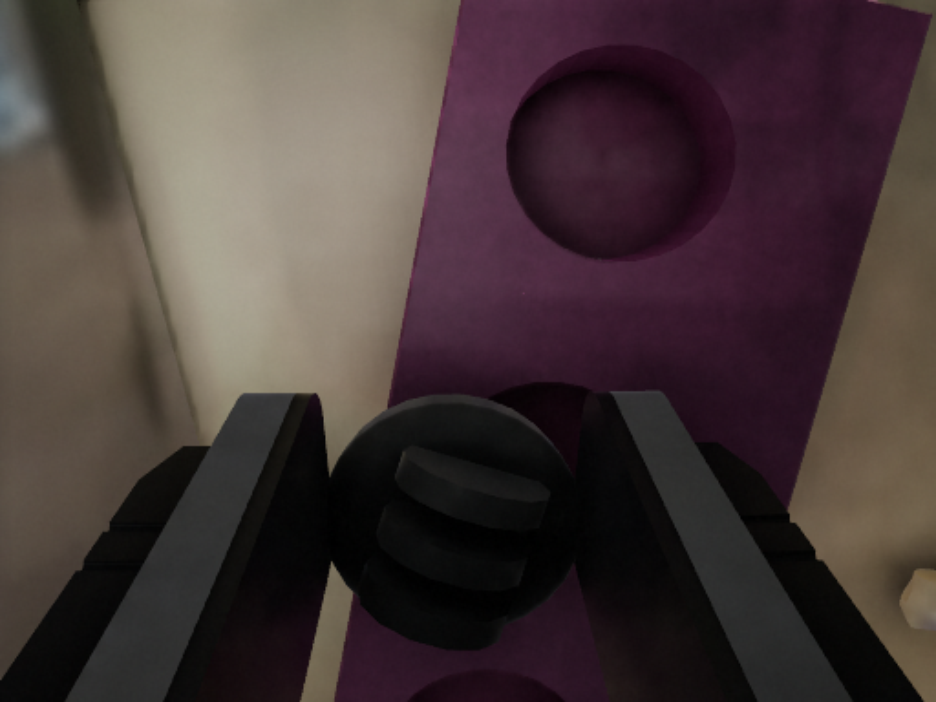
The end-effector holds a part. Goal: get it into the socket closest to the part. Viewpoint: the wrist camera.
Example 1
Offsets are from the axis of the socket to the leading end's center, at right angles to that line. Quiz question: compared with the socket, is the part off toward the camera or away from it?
Toward it

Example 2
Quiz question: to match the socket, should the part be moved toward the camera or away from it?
Away from it

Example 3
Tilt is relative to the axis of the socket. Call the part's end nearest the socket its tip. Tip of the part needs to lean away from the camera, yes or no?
No

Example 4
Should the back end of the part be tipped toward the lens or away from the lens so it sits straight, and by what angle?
Away from the lens, 5°

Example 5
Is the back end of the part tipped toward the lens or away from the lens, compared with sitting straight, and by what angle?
Toward the lens, 5°

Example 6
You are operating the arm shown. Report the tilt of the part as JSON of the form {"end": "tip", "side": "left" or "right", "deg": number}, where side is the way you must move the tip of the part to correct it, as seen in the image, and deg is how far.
{"end": "tip", "side": "right", "deg": 2}

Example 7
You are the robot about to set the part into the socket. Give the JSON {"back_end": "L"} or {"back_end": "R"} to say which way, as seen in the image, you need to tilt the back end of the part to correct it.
{"back_end": "L"}

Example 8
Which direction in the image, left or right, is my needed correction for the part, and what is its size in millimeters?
Right, 13 mm
